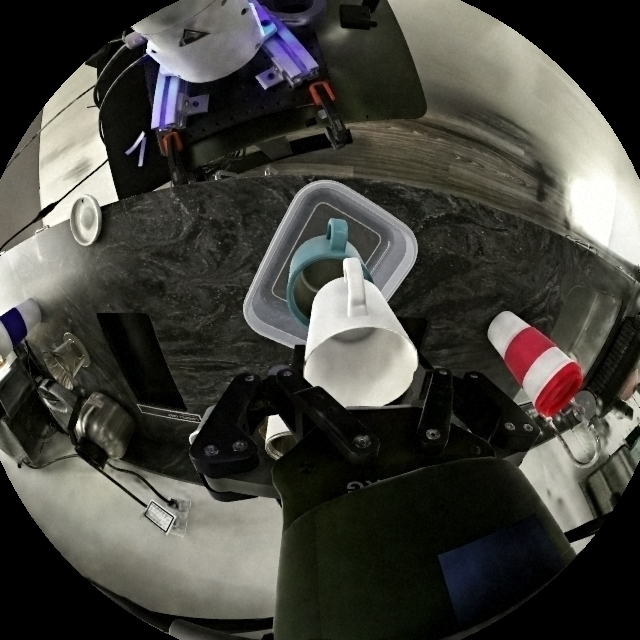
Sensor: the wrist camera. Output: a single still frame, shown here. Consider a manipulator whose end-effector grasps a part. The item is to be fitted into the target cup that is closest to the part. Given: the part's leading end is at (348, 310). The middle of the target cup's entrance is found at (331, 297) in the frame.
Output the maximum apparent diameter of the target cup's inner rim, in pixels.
82
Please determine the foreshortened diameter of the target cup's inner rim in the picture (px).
74
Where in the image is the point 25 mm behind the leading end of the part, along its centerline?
(351, 325)
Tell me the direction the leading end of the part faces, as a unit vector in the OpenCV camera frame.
[0.00, -0.51, 0.86]
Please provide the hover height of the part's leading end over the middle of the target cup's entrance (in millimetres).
10.3
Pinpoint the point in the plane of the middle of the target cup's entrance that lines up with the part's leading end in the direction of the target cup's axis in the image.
(347, 305)
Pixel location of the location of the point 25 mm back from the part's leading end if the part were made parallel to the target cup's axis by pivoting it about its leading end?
(352, 325)
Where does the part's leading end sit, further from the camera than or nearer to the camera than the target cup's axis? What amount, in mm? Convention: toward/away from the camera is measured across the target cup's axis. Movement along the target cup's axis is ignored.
11.9 mm further
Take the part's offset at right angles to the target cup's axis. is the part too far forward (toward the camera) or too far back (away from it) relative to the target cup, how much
too far back, 11.9 mm
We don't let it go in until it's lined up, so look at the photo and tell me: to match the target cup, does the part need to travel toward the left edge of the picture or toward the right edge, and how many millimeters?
Toward the left edge, 12.4 mm
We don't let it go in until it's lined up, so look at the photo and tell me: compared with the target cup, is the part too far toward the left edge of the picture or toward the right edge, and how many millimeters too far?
Toward the right edge, 12.4 mm
